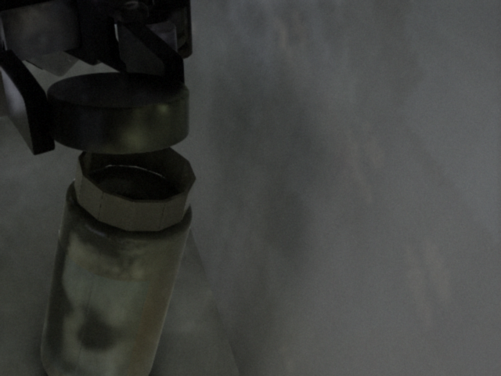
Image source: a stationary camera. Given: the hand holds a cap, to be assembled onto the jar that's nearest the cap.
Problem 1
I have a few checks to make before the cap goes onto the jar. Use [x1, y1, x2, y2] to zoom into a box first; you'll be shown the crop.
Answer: [0, 0, 260, 260]
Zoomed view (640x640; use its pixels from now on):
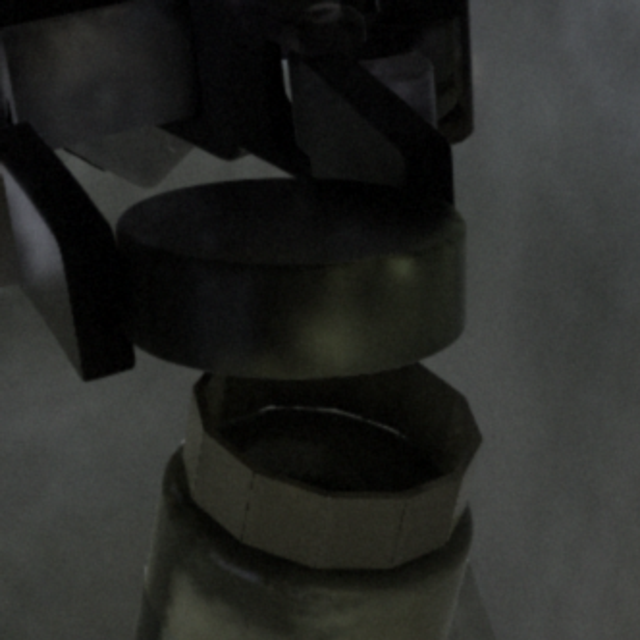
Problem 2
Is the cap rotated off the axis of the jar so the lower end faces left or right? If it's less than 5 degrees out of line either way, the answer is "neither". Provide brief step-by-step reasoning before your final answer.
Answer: Lower end at (296, 324)
10 mm back along its center line: (294, 250)
If it were straight, that would be at (308, 258)
The difference has a component of 15.7 px left
At about 7.92 px/mm, that's 15.7 / 7.92 = 2.0 mm
Its upper end leans asin(2.0 / 10) = 12° that way, so its lower end points right
Answer: Right
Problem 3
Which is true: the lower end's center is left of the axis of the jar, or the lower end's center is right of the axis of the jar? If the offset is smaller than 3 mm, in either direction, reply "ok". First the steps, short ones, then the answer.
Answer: Lower end at (296, 324), jar at (340, 412)
Gap along the axis ≈ 10.4 mm
Pushed straight on, it lands at (284, 390)
Its miss has a component of 59.5 px left
Scale that way ≈ 7.61 px/mm
Offset = 59.5 / 7.61 = 7.8 mm
Answer: Left
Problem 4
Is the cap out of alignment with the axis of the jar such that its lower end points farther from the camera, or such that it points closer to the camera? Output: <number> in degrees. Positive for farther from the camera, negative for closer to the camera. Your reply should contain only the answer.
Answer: -12
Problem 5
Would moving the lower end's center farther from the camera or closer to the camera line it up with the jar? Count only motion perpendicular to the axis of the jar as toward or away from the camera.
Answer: Closer
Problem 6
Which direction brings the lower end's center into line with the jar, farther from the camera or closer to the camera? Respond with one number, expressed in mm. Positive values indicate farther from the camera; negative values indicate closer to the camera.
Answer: -2.8
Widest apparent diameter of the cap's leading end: 344 px
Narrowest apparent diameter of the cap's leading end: 105 px
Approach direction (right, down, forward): [-0.24, 0.80, 0.54]
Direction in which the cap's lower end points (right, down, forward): [-0.04, 0.93, 0.38]
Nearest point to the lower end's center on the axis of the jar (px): (353, 347)
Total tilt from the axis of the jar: 17 degrees
